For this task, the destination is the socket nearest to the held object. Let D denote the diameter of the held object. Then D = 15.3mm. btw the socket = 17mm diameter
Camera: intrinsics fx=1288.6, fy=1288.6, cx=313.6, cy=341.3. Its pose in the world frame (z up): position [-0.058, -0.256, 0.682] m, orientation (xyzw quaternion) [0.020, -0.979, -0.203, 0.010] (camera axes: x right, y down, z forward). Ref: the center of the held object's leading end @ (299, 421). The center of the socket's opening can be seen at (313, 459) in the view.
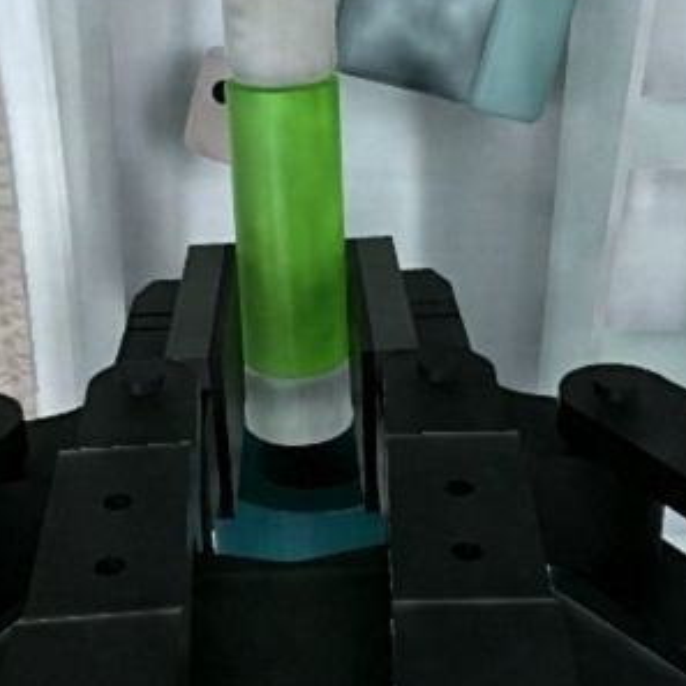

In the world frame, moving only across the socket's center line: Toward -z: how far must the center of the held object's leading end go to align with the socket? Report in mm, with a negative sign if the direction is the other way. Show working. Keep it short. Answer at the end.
Move to the right ≈ 1.8 mm, along [-1.00, -0.08, -0.02]
Move further from the camera ≈ -3.9 mm, along [0.02, 0.00, -1.00]
z: 1.8 × -0.02 + -3.9 × -1.0 = 3.9 mm
=> -3.9
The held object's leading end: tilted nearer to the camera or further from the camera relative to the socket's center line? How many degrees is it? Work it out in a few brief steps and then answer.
If it were straight, the held object would be seen about 63° from end-on
It's seen about 63° from end-on
Its rear end leans 63 - 63 = 0°
=> 0 degrees
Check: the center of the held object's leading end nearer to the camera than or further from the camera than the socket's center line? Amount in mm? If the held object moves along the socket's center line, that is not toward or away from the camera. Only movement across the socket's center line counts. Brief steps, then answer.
Leading end at (299, 421), socket at (313, 459)
Gap along the axis ≈ 4.1 mm
Pushed straight in, it lands at (300, 446)
Its miss has a component of 13.0 px further from the camera
Scale that way ≈ 3.31 px/mm
Offset = 13.0 / 3.31 = 3.9 mm
=> further, 3.9 mm
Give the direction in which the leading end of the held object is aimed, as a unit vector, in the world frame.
[-0.08, 1.00, -0.01]
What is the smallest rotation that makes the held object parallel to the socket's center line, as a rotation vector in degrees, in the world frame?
[0, 0, 0]
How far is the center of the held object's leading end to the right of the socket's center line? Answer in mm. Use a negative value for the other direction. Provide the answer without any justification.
-1.8
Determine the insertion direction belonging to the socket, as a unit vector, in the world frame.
[-0.08, 1.00, 0.00]
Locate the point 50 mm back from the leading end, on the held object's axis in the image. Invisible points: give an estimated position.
(281, 75)
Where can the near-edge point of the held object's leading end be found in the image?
(300, 447)
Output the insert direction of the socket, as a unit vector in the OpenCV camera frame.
[0.04, 0.92, 0.40]
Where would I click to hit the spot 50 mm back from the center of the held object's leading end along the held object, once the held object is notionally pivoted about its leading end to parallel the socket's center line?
(282, 74)
